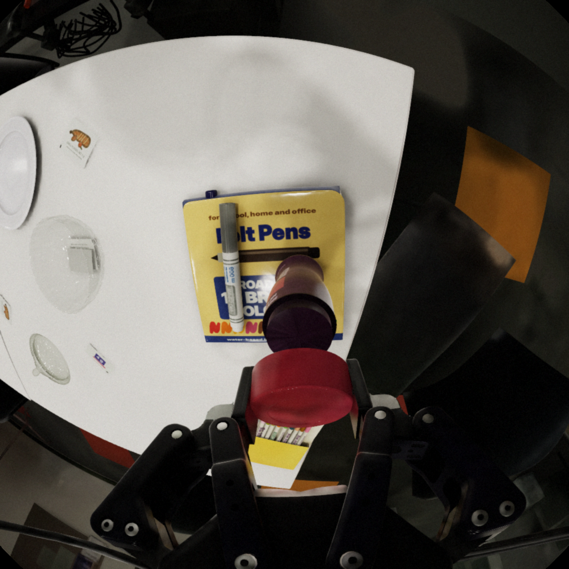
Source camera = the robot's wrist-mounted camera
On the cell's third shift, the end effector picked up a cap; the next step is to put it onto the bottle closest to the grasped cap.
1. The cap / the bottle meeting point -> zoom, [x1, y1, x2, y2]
[210, 290, 410, 490]
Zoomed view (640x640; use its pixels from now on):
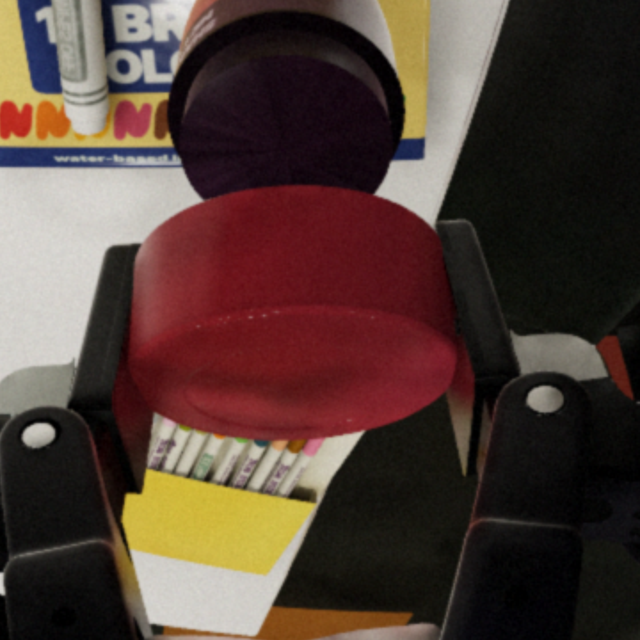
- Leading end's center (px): [289, 275]
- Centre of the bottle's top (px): [286, 150]
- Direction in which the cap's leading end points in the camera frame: [0.00, -0.64, 0.77]
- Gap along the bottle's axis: 36.6 mm
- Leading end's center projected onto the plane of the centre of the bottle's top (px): [289, 151]
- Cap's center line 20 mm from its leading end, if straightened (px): [289, 366]
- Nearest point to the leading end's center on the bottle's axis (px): [285, 274]
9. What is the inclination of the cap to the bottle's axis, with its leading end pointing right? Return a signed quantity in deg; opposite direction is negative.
-2
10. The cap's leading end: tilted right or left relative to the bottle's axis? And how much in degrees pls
Left, 2°
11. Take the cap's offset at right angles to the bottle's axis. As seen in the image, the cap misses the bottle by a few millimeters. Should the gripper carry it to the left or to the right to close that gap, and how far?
To the left, 0.8 mm
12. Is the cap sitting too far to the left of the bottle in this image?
No
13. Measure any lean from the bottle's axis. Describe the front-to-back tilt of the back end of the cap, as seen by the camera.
Leaning away from the camera
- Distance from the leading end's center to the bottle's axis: 0.8 mm
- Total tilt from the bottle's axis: 18°
